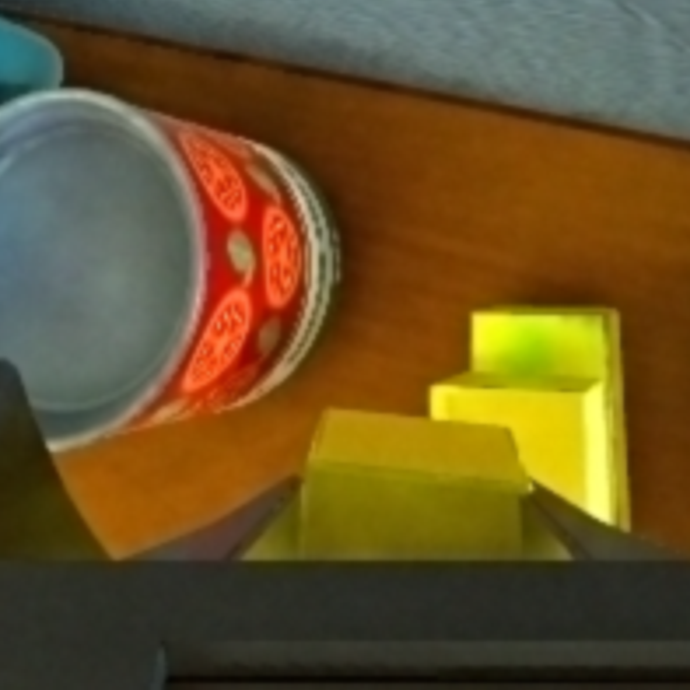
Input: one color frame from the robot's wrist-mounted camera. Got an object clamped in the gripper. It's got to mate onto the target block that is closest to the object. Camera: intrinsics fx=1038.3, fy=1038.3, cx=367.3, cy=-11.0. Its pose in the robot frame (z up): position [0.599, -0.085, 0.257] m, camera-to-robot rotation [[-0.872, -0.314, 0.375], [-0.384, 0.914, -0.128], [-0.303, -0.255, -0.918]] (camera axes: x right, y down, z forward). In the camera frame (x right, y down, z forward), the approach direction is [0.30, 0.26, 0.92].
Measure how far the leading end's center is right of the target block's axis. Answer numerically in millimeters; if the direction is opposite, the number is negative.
-9.9
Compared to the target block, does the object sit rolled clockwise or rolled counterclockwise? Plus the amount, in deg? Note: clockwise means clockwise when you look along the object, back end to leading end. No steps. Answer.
Clockwise, 7°
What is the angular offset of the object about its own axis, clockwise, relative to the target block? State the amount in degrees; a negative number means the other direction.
7
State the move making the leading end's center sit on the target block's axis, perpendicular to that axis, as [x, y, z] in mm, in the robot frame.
[-8.9, -4.2, 0.0]
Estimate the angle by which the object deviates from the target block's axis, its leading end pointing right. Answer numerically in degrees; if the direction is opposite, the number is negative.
-15
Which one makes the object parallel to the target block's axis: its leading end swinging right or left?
Right
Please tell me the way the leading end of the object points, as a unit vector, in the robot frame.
[0.29, 0.00, -0.96]
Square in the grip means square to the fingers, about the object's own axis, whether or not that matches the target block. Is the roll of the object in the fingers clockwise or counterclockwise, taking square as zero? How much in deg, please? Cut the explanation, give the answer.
Clockwise, 7°
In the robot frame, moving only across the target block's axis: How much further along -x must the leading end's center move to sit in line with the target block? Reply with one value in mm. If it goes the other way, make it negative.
8.9
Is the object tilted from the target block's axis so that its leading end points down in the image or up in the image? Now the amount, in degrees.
Up, 7°
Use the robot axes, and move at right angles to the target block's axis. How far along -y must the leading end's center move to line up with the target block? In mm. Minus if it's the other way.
4.2
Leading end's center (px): (409, 513)
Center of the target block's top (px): (508, 480)
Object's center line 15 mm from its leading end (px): (410, 550)
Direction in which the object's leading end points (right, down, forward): [0.04, 0.15, 0.99]
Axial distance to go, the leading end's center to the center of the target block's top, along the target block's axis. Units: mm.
Unclear from nearly end-on: probably 23 to 44 mm. A side view would settle it.
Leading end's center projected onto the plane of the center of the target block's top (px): (454, 478)
